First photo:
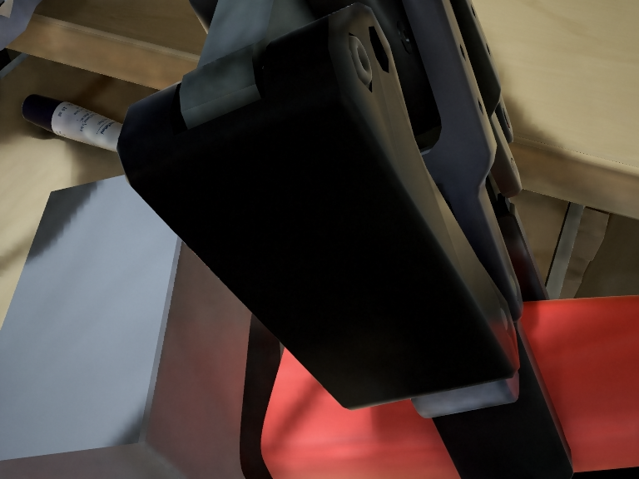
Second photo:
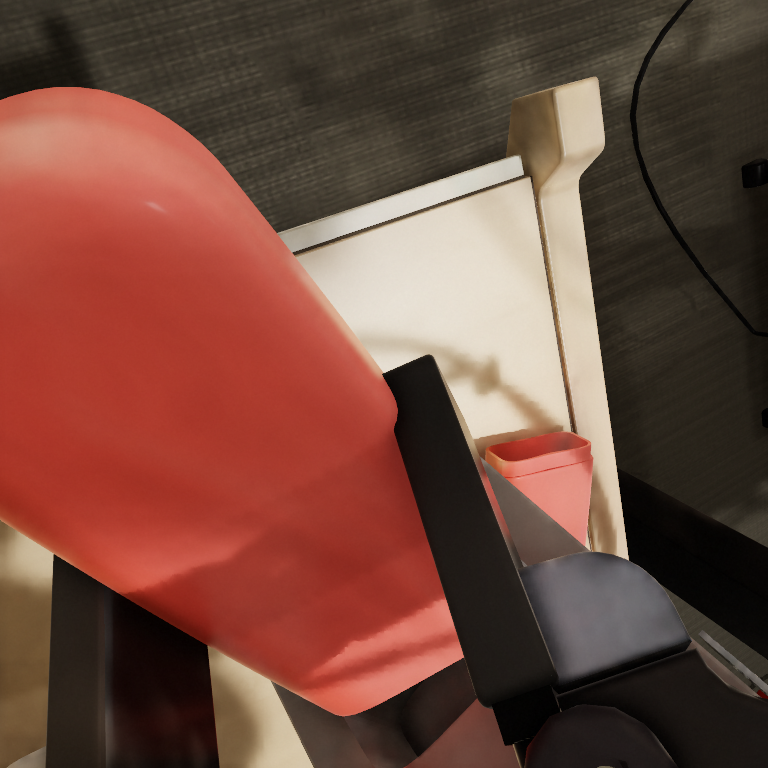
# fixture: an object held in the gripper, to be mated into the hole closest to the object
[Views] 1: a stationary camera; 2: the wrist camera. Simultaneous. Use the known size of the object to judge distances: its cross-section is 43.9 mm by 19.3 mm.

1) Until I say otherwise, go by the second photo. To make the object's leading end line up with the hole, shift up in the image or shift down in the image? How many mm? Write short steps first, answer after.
Leading end at (417, 626), hole at (442, 649)
Gap along the axis ≈ 5.2 mm
Pushed straight in, it lands at (427, 633)
Its miss has a component of 17.6 px up in the image
Scale that way ≈ 5.28 px/mm
Offset = 17.6 / 5.28 = 3.3 mm
Final answer: down, 3.3 mm

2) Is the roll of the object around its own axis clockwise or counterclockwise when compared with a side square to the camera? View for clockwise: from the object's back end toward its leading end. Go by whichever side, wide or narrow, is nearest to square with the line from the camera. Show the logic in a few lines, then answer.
Across its leading end, its midline runs from (320, 681) to (514, 570)
Square to the camera, that would run from (341, 721) to (486, 539)
So it's rolled about 23° clockwise
Final answer: clockwise

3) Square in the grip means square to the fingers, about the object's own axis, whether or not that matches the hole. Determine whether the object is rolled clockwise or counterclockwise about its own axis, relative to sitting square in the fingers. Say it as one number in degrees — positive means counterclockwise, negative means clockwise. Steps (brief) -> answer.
Across its leading end, its midline runs from (320, 681) to (514, 570)
Square in the fingers, that would run from (317, 664) to (522, 585)
So it's rolled about 9° counterclockwise
Final answer: 9

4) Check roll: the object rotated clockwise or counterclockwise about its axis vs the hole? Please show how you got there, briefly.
Across its leading end, its midline runs from (320, 681) to (514, 570)
Matched to the hole, that would run from (331, 707) to (498, 549)
So it's rolled about 14° clockwise
Final answer: clockwise

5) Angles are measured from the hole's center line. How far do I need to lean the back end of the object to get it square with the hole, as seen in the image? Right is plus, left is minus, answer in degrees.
-4°

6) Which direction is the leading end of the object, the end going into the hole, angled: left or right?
left

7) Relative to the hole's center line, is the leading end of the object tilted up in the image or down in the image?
down

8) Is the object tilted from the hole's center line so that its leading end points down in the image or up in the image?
down
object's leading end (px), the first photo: (288, 399)
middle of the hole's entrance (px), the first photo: (262, 394)
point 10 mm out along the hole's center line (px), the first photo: (301, 389)
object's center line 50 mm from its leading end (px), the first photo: (493, 384)
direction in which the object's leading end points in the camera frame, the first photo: [-0.95, 0.13, 0.29]
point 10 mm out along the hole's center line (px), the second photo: (421, 635)
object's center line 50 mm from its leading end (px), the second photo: (292, 510)
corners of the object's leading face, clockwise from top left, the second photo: (308, 636), (491, 531), (540, 615), (334, 731)
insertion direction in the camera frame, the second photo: [0.44, 0.56, 0.71]
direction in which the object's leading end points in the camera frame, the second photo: [0.38, 0.60, 0.70]
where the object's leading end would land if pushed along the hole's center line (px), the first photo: (268, 401)
